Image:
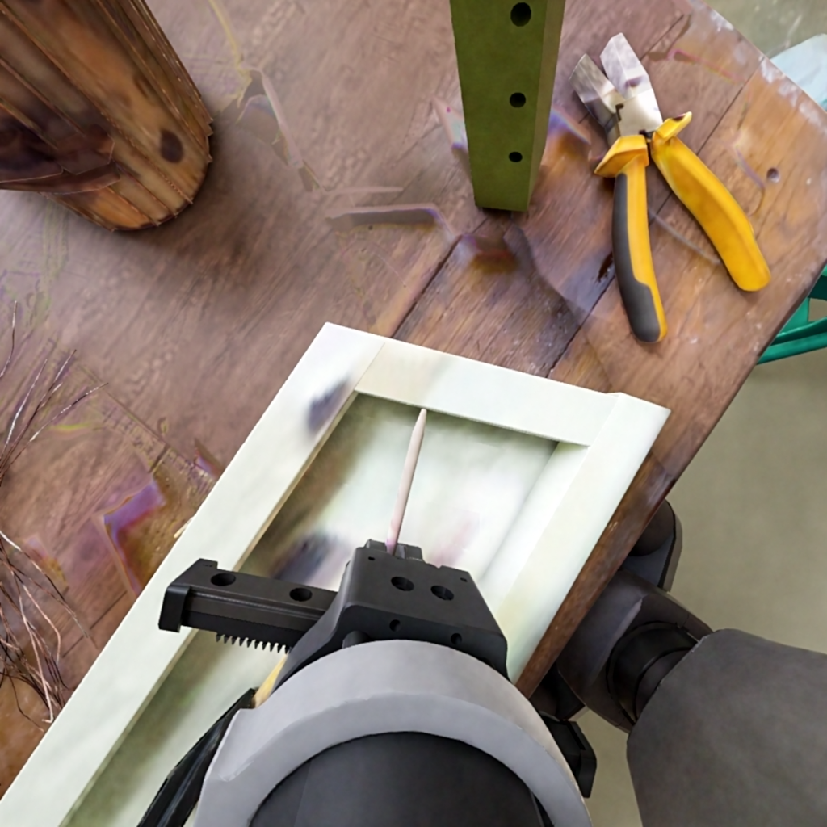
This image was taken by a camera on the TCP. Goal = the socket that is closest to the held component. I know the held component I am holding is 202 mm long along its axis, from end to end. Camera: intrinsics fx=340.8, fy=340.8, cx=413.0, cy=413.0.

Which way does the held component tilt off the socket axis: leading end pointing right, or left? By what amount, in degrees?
3° left
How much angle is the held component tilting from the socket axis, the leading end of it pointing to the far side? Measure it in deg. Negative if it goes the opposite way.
-4
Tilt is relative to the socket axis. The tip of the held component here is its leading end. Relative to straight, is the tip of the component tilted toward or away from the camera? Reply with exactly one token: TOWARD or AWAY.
TOWARD
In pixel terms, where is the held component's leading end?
(424, 409)
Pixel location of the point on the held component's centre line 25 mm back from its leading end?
(412, 460)
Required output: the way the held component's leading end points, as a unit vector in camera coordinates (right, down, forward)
[0.23, -0.97, -0.07]
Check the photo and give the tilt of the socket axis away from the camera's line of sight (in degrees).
46
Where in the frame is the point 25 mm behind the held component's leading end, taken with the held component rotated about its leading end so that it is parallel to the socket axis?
(409, 460)
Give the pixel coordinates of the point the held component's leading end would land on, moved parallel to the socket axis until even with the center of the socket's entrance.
(513, 99)
